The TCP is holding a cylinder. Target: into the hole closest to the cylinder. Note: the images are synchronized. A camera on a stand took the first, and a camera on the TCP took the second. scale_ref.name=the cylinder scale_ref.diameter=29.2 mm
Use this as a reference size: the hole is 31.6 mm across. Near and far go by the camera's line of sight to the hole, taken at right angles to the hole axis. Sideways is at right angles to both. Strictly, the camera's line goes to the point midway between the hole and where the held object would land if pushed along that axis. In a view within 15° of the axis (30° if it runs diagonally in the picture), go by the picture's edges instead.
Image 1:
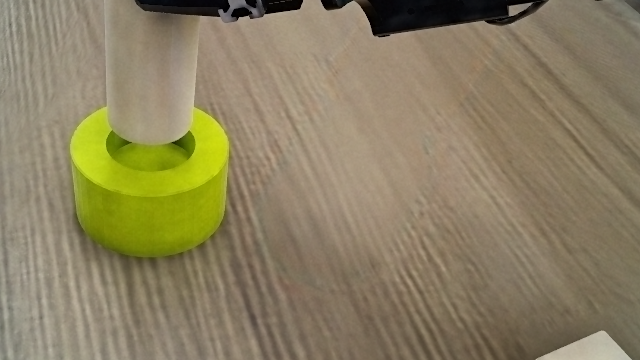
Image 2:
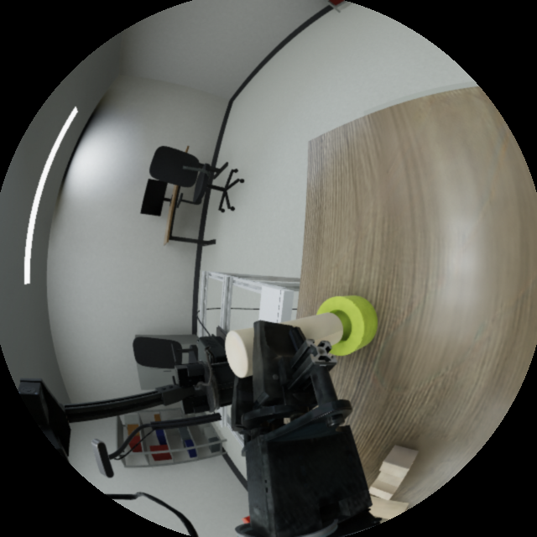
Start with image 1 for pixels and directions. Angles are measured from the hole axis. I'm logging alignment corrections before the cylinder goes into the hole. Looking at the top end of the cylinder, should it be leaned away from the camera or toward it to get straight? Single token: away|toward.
away
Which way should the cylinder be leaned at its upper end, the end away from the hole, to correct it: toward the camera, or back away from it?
Back away from it
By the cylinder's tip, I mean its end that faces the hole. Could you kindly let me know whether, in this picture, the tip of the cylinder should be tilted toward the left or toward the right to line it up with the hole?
The tip should be tilted toward the right.
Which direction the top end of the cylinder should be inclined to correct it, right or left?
It should be inclined to the left.
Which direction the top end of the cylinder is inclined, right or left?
It is inclined to the right.
